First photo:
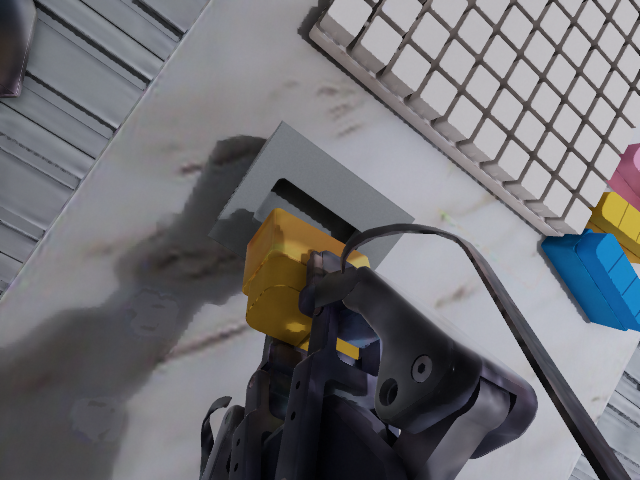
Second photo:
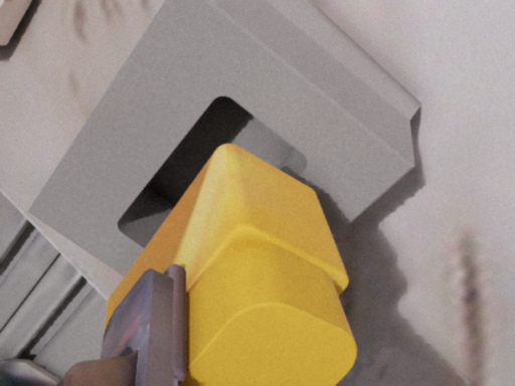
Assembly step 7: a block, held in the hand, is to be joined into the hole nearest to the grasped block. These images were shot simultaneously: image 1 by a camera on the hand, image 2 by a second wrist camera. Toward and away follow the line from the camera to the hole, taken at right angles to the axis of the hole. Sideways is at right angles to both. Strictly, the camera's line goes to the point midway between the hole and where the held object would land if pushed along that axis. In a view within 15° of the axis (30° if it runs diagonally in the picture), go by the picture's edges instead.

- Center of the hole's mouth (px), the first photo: (309, 228)
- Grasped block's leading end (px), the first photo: (309, 253)
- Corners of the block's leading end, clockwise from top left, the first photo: (275, 205), (370, 258), (337, 294), (244, 248)
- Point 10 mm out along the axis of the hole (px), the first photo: (309, 232)
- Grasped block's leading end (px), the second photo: (208, 252)
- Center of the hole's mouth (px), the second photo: (205, 196)
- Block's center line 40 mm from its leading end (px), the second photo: (219, 358)
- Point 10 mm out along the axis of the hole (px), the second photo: (197, 213)
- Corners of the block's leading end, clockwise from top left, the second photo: (224, 137), (322, 193), (196, 344), (101, 307)
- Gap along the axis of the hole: 27 mm
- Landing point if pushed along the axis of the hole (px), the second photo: (228, 201)
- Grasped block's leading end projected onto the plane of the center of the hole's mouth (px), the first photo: (307, 240)

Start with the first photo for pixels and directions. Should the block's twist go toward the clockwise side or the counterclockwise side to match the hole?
clockwise

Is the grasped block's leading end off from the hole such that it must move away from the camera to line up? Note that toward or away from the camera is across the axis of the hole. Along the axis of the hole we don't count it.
No

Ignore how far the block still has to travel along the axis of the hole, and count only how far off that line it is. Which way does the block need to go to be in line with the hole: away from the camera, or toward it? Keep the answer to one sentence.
It needs to go toward the camera.

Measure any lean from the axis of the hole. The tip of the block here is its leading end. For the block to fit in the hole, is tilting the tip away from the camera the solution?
Yes
